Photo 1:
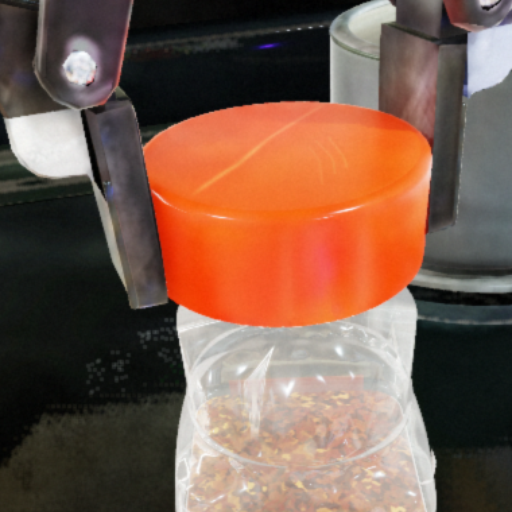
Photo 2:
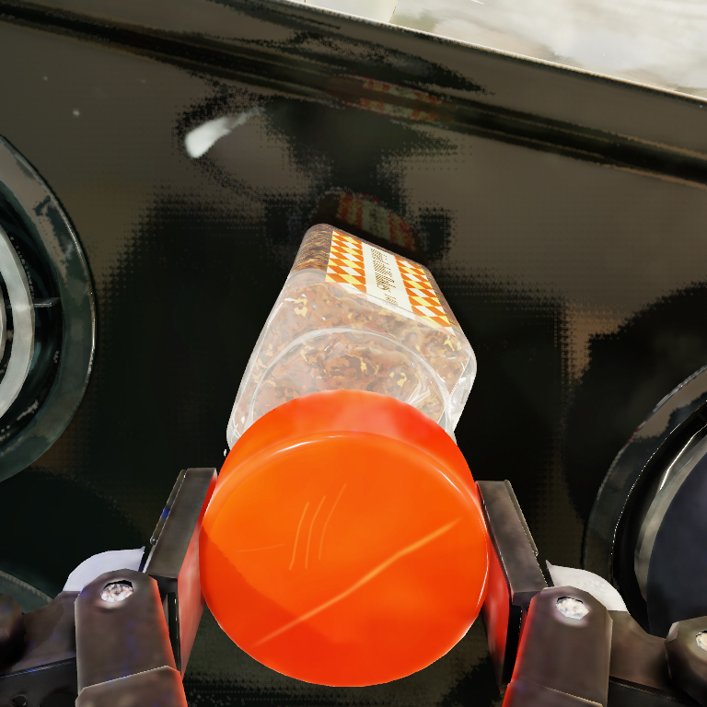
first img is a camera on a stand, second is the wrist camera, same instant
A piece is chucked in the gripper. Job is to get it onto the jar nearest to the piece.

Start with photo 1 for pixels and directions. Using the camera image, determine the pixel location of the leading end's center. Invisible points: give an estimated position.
(284, 250)
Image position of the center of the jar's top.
(294, 307)
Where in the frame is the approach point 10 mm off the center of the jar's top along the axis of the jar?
(293, 266)
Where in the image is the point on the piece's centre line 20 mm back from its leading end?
(281, 157)
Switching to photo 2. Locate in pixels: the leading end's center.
(345, 510)
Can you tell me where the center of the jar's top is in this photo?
(348, 464)
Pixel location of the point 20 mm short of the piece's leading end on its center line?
(342, 566)
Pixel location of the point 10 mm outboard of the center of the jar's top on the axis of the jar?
(347, 486)
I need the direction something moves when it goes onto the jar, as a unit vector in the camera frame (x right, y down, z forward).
[0.01, -0.32, 0.95]
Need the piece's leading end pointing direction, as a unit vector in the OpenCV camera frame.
[0.01, -0.31, 0.95]
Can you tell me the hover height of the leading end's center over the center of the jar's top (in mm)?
11.1 mm
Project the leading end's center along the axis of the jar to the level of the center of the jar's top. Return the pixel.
(346, 484)
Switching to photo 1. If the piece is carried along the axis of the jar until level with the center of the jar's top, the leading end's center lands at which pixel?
(286, 295)
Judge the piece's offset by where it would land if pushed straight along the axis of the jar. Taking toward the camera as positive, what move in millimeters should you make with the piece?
4.8 mm
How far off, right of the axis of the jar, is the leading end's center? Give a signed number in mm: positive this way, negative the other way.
-1.7
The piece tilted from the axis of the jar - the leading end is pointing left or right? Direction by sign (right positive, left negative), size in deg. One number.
-1
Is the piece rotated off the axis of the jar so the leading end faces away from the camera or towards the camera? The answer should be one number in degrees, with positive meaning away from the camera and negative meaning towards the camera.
1
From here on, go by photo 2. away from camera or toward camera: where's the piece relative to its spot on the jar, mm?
away from camera, 5.1 mm
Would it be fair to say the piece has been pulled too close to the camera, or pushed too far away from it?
pushed
